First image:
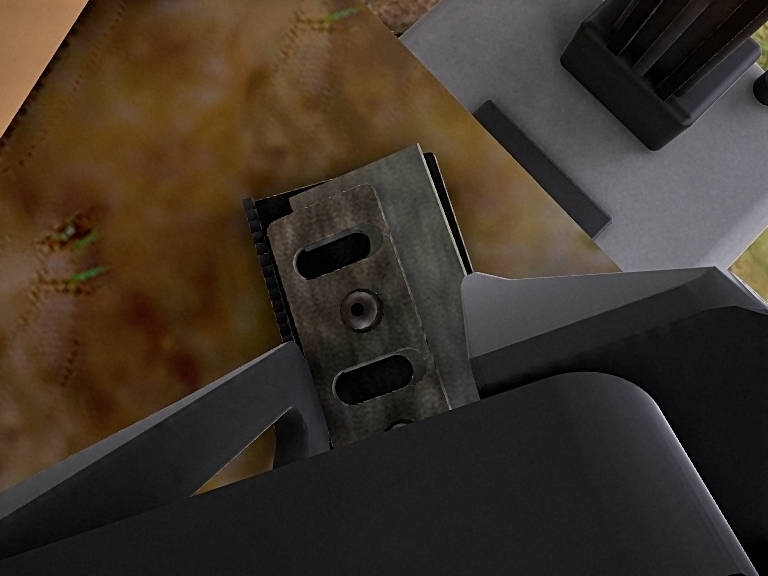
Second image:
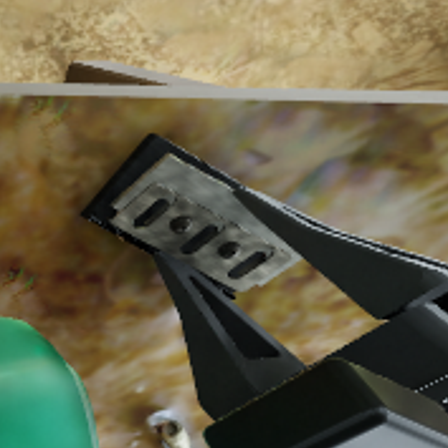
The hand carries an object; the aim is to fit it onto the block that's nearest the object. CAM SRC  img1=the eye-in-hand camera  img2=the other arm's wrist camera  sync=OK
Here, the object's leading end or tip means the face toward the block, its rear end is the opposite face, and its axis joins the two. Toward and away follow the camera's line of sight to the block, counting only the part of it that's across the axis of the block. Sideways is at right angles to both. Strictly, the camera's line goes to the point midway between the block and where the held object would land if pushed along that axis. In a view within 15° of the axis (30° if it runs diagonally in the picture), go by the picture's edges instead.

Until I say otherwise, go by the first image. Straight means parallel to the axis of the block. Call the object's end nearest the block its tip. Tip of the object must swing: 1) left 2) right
1
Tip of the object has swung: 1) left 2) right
2
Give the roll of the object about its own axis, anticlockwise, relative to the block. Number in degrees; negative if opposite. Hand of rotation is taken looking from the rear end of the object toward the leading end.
0
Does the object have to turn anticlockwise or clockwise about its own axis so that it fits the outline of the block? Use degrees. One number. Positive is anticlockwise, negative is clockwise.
0
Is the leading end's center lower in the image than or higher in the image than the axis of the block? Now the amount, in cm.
0.0 cm
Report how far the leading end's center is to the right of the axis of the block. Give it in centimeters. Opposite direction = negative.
0.0
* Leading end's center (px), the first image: (405, 369)
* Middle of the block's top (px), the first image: (400, 371)
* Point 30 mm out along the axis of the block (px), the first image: (413, 367)
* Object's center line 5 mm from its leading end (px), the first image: (400, 369)
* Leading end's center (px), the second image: (208, 225)
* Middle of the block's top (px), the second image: (195, 220)
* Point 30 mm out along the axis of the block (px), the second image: (242, 244)
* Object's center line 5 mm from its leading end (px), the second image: (212, 231)
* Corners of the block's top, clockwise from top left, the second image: (155, 134), (308, 219), (230, 297), (84, 221)
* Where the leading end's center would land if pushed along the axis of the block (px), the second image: (196, 219)
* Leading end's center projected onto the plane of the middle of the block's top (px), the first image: (402, 370)
